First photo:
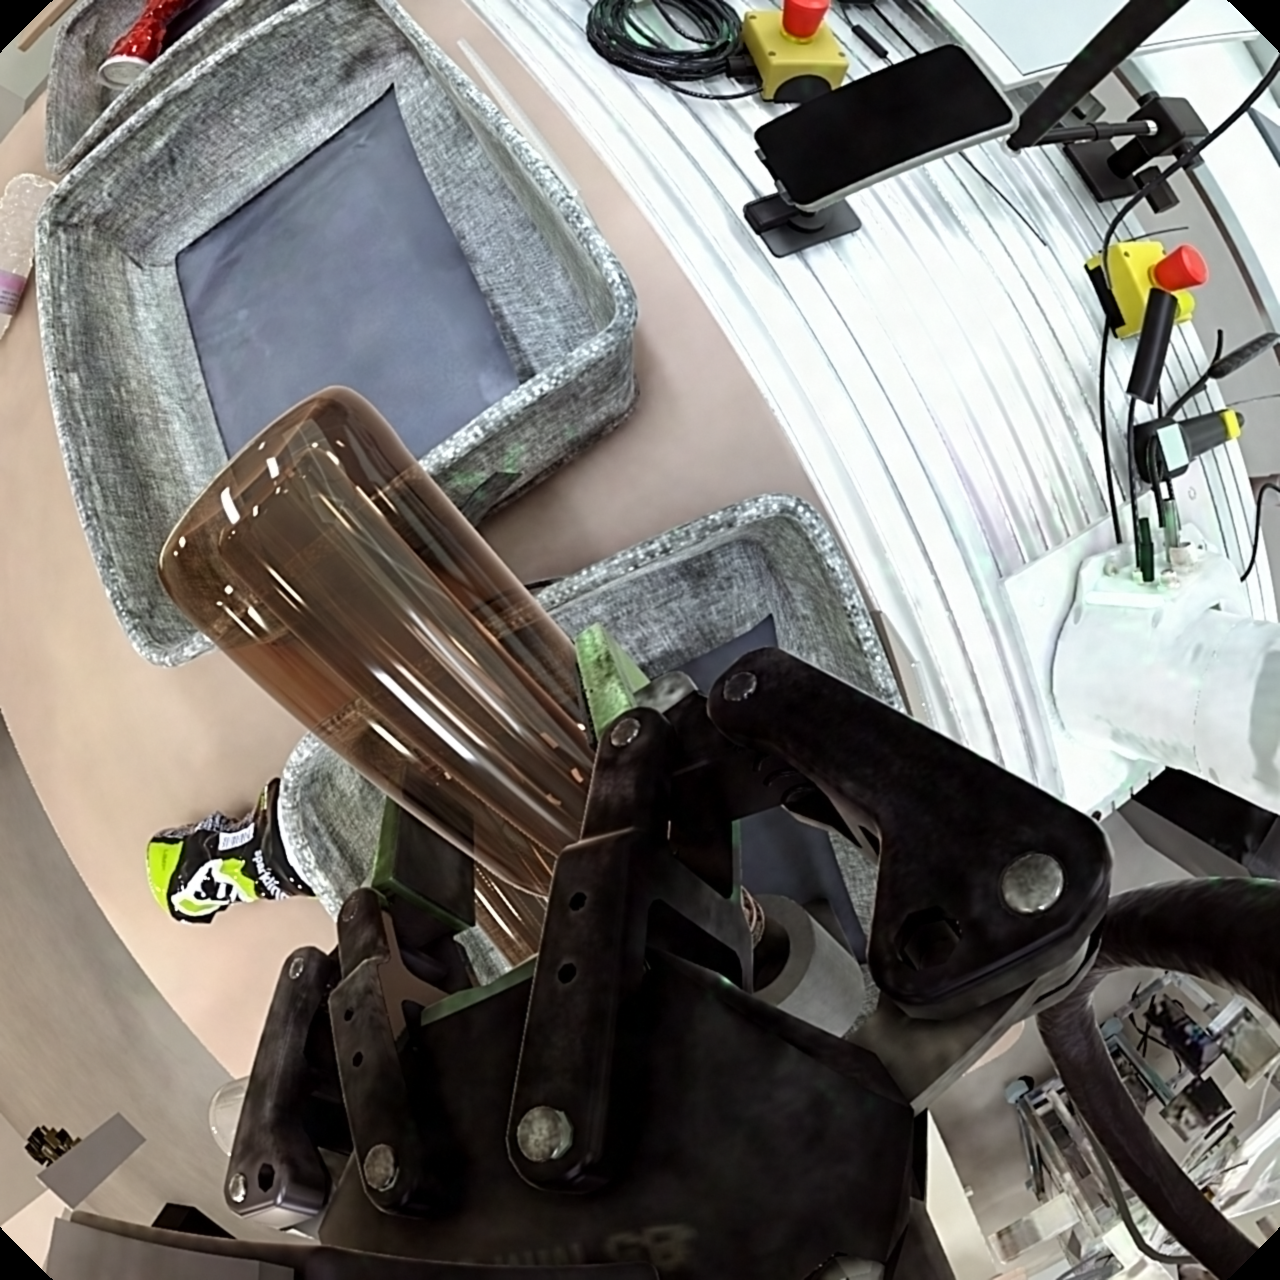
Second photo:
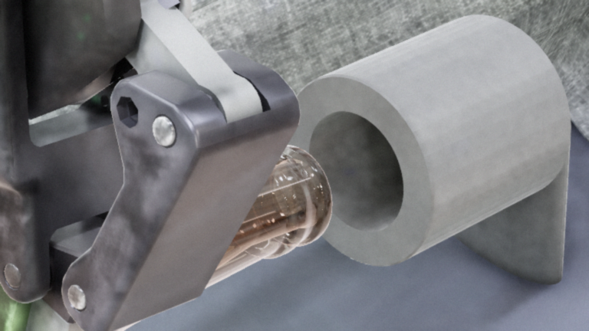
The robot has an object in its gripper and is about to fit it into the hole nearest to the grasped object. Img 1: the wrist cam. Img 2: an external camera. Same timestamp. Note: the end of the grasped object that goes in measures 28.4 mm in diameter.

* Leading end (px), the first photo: [732, 929]
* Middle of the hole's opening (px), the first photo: [749, 954]
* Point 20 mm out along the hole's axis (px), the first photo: [723, 934]
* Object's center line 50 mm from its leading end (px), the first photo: [658, 871]
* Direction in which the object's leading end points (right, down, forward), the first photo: [0.54, 0.67, 0.51]
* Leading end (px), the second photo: [298, 193]
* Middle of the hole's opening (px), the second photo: [355, 171]
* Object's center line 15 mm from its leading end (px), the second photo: [256, 207]
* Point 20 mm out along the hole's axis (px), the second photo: [301, 197]
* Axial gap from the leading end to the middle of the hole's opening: 17.8 mm
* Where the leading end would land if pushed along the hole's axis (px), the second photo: [346, 170]
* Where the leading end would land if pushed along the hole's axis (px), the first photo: [755, 947]
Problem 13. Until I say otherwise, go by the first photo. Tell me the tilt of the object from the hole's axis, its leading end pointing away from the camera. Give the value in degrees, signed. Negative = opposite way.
6
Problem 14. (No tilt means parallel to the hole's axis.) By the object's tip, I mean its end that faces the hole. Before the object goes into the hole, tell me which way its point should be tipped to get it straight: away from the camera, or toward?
Toward
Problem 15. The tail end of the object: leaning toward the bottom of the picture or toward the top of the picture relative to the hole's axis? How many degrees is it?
Down, 1°
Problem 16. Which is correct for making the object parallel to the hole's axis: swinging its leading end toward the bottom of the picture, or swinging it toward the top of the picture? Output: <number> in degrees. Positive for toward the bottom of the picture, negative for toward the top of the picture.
1
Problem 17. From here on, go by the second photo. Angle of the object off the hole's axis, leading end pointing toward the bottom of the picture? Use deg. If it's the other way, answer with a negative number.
5
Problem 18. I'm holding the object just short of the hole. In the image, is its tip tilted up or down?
Down
